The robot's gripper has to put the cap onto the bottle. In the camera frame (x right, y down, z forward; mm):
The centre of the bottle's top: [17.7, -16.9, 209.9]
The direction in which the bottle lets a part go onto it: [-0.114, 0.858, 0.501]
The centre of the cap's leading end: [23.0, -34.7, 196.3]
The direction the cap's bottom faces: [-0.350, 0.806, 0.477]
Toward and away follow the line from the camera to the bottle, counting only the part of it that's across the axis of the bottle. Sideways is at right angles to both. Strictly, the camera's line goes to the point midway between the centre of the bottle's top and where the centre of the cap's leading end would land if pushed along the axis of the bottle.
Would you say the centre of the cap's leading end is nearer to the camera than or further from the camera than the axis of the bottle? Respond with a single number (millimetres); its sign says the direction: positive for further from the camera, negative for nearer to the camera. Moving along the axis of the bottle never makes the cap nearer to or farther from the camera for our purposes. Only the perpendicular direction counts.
-2.4

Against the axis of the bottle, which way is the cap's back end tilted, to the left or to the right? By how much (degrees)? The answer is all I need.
14° right

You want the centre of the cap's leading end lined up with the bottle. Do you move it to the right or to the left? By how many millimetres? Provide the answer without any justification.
3.1 mm left
